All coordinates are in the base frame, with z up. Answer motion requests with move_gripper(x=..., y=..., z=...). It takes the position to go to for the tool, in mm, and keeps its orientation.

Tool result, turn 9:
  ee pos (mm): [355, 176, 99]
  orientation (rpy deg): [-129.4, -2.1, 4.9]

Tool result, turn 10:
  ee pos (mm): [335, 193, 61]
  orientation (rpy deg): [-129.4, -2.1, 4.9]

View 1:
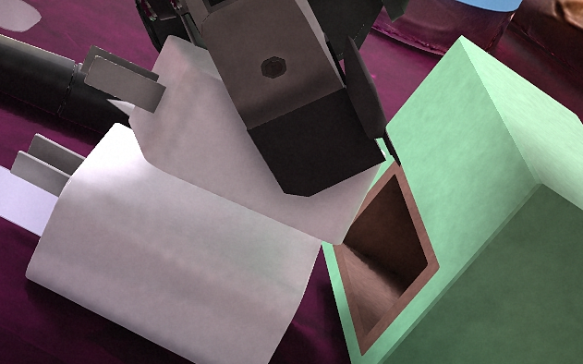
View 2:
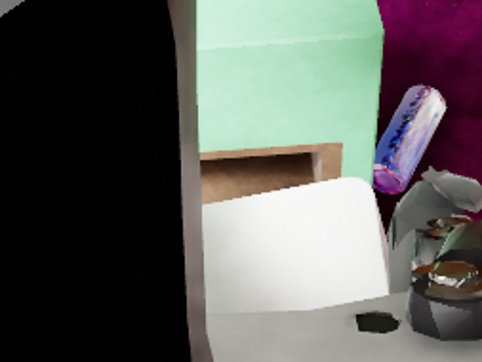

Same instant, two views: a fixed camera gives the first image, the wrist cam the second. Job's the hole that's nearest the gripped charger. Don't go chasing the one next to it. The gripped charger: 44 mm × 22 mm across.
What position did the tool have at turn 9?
[355, 176, 99]
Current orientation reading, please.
[-129.4, -2.1, 4.9]
